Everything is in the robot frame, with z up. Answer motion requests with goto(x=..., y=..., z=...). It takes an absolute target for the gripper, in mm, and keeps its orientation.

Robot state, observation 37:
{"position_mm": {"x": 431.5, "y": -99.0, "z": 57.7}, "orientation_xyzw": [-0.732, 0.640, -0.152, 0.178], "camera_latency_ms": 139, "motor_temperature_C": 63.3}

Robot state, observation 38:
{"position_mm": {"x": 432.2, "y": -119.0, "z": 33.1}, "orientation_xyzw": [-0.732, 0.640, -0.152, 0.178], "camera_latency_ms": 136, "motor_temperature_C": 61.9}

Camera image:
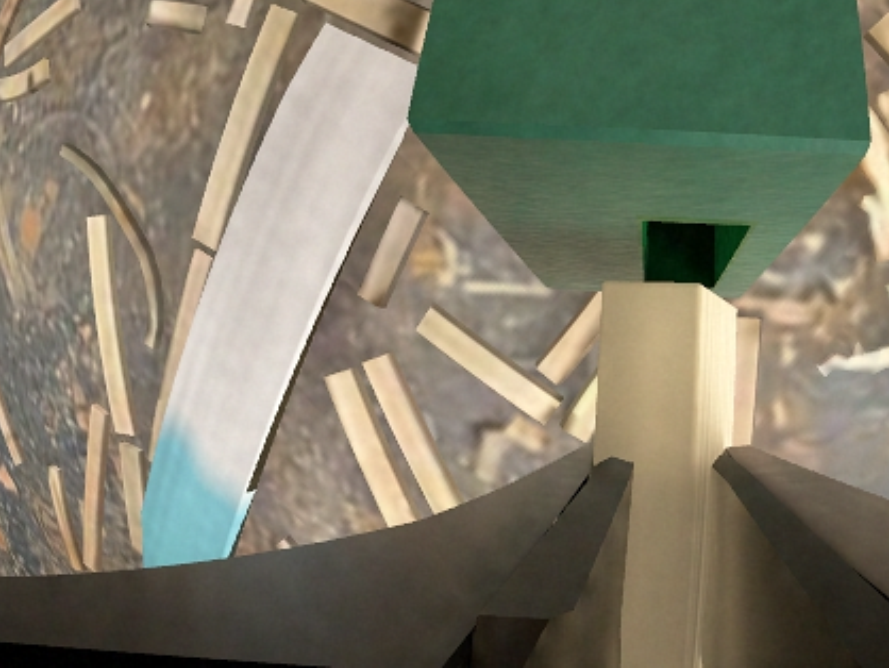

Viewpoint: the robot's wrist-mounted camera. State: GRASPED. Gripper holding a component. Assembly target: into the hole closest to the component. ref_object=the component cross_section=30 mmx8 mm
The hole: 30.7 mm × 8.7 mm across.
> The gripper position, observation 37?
{"x": 431.5, "y": -99.0, "z": 57.7}
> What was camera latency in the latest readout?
136 ms
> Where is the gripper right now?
{"x": 432.2, "y": -119.0, "z": 33.1}
